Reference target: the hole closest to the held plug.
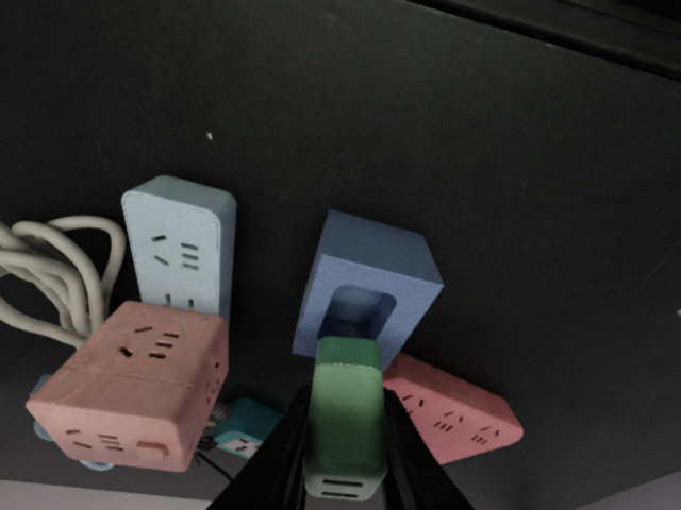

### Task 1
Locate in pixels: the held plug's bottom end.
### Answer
(348, 332)
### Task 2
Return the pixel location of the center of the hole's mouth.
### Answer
(354, 321)
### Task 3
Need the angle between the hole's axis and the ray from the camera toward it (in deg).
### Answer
49 degrees
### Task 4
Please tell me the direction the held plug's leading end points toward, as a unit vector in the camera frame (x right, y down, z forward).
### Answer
[0.06, -0.64, 0.77]
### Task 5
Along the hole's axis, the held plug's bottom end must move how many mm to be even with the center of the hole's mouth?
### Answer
2.8 mm
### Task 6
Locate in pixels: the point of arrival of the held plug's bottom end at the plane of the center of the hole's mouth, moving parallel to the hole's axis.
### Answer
(348, 327)
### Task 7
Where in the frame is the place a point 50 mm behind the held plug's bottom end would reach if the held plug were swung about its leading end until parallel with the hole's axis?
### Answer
(346, 446)
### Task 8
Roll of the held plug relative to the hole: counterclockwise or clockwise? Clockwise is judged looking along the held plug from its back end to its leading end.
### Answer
counterclockwise
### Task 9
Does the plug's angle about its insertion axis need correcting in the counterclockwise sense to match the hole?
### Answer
No.
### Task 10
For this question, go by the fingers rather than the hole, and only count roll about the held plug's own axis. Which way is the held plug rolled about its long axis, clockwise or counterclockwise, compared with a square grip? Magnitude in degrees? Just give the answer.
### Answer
clockwise, 1 degree
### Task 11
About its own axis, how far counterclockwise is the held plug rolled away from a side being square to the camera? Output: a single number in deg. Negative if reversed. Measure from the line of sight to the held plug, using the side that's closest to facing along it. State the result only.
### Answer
-3
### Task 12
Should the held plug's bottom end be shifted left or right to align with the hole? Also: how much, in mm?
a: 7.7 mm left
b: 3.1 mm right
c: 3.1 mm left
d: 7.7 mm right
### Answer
b
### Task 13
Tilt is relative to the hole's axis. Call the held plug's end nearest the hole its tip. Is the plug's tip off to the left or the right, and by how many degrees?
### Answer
The right, 2°
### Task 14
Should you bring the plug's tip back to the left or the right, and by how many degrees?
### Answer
The left, 2°
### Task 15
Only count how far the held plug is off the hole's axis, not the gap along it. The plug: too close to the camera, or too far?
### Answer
Too far
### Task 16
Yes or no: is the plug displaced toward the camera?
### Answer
No
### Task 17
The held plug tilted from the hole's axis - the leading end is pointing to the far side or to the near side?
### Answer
near side
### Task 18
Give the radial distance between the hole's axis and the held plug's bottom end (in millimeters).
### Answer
5.8 mm
